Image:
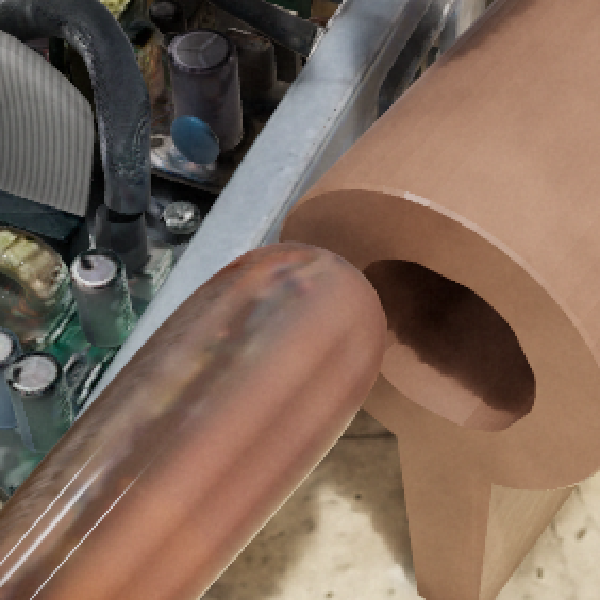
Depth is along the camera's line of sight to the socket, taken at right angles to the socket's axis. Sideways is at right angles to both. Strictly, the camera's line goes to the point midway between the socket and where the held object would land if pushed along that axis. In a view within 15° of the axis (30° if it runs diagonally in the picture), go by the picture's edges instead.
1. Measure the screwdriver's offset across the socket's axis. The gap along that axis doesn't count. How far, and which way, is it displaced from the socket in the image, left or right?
14 mm left
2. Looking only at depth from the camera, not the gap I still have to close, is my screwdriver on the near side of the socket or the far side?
It's on the near side.
